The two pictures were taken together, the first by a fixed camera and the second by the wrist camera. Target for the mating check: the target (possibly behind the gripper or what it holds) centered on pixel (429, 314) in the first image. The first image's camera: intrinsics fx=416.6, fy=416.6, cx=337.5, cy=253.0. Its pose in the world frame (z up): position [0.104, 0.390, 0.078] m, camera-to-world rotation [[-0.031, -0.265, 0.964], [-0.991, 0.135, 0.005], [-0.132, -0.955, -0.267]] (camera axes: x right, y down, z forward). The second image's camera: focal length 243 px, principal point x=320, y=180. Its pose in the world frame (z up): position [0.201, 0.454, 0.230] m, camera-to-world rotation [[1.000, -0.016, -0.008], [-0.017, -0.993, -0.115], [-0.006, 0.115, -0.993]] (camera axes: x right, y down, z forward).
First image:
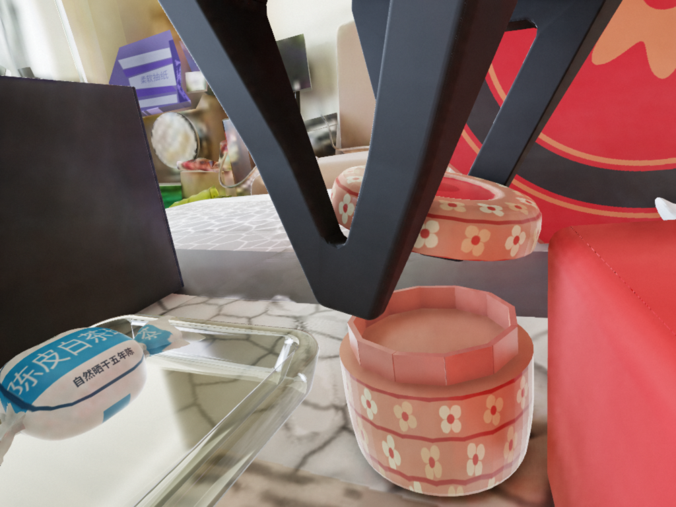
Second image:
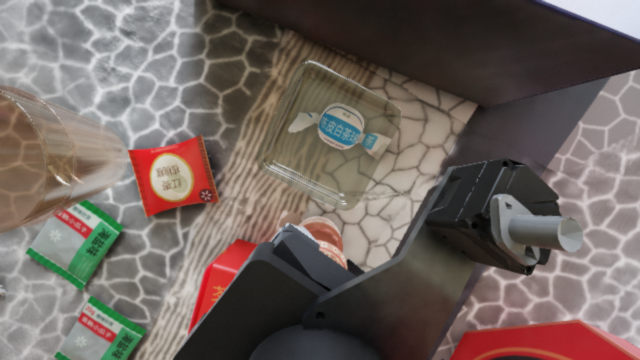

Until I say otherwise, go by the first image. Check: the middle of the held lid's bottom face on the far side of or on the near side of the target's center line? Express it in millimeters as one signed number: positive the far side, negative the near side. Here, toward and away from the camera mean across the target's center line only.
0.7
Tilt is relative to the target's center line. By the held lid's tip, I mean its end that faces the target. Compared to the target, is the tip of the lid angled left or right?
Left.
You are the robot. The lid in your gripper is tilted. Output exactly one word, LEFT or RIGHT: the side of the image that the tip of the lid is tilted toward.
LEFT
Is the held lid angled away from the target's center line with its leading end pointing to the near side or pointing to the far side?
far side
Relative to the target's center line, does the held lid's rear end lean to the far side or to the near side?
near side
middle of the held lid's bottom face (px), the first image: x=428, y=220
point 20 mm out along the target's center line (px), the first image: x=422, y=233
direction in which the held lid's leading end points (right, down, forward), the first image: [-0.12, 0.92, 0.37]
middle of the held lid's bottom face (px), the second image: x=316, y=265
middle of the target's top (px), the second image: x=316, y=251
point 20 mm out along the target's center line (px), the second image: x=316, y=261
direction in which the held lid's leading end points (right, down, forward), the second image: [0.11, -0.36, 0.93]
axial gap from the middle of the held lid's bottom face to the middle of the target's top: 22.7 mm
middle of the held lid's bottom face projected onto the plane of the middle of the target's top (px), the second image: x=317, y=252
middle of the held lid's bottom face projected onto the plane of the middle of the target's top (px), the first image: x=435, y=312
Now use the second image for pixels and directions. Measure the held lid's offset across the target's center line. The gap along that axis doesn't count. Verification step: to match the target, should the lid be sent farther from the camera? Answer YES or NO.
NO
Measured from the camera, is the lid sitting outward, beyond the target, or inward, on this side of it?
Outward
